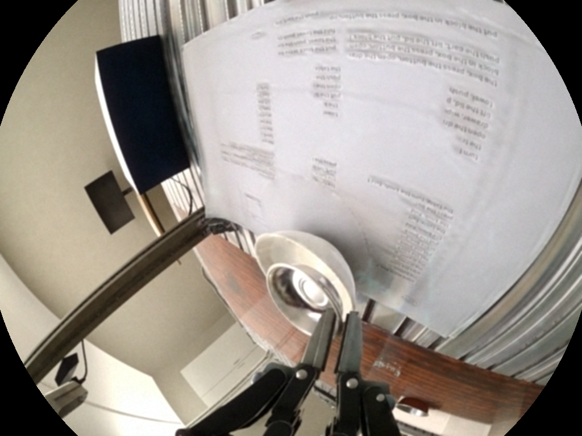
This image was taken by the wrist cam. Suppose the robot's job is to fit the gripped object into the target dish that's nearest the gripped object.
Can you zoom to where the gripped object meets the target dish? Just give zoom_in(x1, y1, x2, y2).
zoom_in(150, 116, 470, 436)
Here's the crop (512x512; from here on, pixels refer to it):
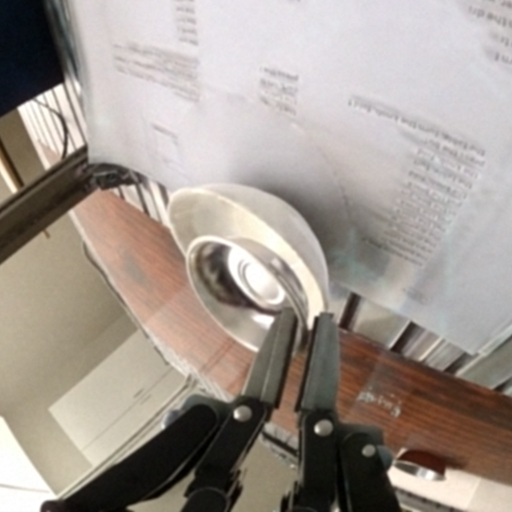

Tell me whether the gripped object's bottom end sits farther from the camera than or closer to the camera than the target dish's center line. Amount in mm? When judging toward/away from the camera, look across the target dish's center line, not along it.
23 mm closer

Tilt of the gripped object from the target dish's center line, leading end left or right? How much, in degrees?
6° right

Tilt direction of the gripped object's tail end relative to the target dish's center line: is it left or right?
Left

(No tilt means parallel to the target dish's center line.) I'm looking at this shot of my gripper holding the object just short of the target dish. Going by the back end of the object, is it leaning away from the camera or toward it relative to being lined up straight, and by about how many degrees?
Toward the camera, 7°

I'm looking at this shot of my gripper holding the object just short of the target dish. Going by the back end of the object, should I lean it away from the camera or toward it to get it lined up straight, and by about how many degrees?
Away from the camera, 7°

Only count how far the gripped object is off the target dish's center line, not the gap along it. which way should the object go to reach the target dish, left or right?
left

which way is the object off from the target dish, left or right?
right

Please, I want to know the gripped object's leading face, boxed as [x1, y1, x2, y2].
[223, 236, 309, 322]

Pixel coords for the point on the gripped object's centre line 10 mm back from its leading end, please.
x=248, y=295

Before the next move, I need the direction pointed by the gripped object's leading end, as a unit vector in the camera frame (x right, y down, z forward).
[0.68, -0.37, 0.64]

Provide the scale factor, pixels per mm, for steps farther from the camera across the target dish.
0.8

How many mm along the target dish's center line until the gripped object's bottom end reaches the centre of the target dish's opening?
8 mm

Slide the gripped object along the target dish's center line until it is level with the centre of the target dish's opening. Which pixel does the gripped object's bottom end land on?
x=273, y=270

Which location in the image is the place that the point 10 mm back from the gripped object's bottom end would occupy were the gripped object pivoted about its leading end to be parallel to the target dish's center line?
x=249, y=298
